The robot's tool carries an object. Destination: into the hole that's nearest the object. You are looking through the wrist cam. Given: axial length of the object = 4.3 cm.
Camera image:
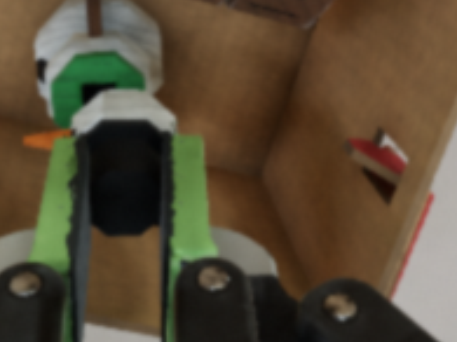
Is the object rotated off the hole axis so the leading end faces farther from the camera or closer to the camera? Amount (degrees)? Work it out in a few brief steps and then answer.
If it were straight, the object would be seen about 21° from end-on
It's seen about 31° from end-on
Its rear end leans 31 - 21 = 10° farther from the camera, so its leading end points closer to the camera
Answer: closer, 10°
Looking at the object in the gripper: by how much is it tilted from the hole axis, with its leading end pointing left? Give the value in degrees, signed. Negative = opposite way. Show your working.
Leading end at [123, 97]
30 mm back along its center line: [123, 167]
If it were straight, that would be at [126, 147]
The difference has a component of 3.1 px left
At about 4.54 px/mm, that's 3.1 / 4.54 = 0.7 mm
Its rear end leans asin(0.7 / 30) = 1° that way, so its leading end points right
Answer: -1
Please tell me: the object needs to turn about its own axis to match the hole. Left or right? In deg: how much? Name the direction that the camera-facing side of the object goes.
left, 5°
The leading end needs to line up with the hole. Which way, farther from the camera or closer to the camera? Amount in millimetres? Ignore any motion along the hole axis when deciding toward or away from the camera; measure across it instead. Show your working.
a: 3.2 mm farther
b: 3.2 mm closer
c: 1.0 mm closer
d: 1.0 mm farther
Leading end at [123, 97], hole at [99, 101]
Gap along the axis ≈ 6.5 mm
Pushed straight in, it lands at [122, 88]
Its miss has a component of 11.4 px closer to the camera
Scale that way ≈ 3.51 px/mm
Offset = 11.4 / 3.51 = 3.2 mm
Answer: a
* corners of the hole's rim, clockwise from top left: [78, 84], [117, 81], [119, 117], [81, 120]
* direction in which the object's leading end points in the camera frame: [-0.08, -0.42, 0.91]
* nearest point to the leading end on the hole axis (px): [99, 110]
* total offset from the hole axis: 7.1 mm
